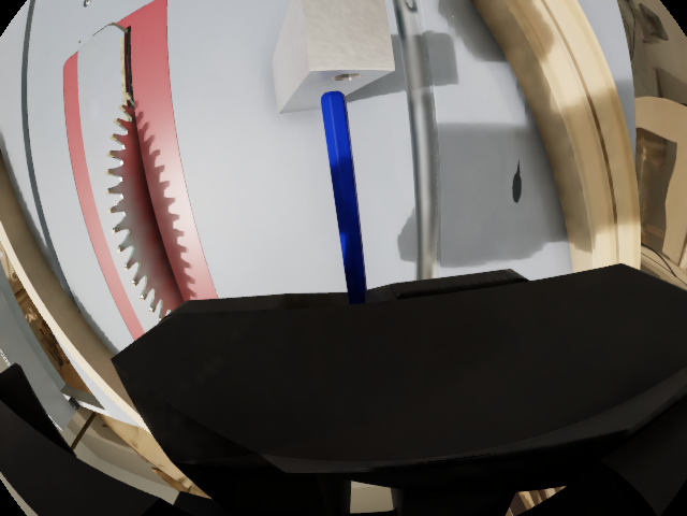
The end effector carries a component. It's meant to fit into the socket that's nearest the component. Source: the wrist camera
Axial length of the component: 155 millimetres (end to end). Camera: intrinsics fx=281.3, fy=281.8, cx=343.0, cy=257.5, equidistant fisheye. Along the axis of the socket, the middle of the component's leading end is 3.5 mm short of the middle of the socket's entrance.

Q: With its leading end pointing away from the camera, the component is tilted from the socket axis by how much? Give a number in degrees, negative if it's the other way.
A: -5

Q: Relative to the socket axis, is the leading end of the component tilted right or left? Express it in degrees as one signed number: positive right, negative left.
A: -1
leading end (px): (332,91)
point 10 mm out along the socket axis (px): (351,114)
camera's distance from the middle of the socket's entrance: 7.6 cm
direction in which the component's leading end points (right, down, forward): [-0.12, -0.87, -0.48]
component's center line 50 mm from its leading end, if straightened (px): (352,271)
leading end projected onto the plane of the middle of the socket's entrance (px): (330,78)
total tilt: 5°
